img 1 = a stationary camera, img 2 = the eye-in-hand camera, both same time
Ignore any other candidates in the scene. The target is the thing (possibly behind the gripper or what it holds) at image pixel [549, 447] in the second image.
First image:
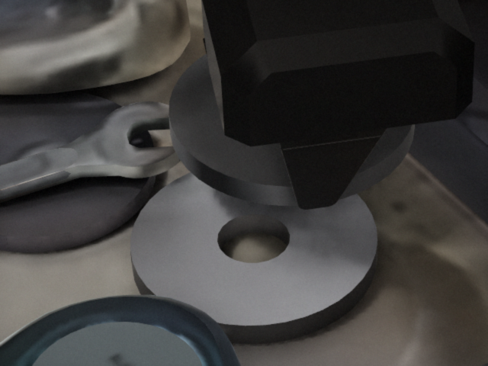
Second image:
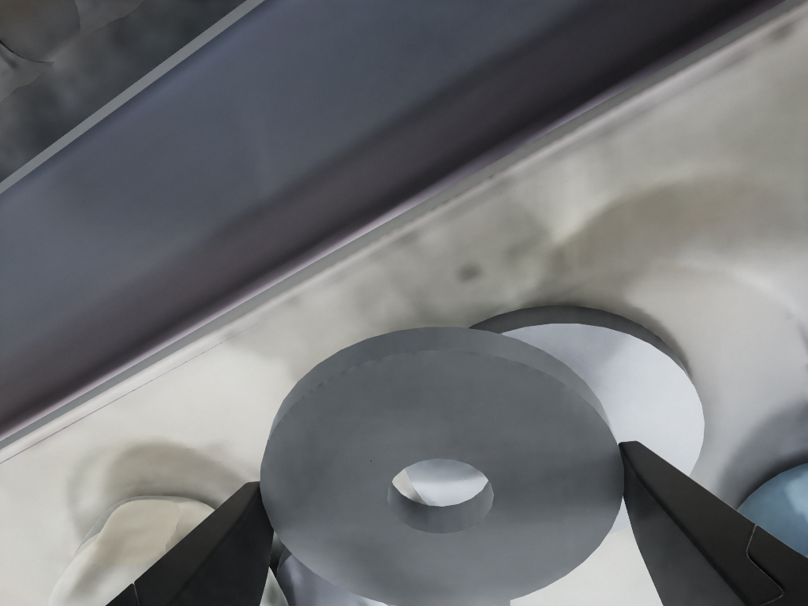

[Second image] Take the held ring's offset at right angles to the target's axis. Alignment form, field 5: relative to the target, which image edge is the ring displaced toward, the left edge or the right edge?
Left edge

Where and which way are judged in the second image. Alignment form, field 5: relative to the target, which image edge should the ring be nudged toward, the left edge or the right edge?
Right edge

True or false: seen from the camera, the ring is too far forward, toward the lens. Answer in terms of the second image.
True

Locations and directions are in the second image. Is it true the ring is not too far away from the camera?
Yes
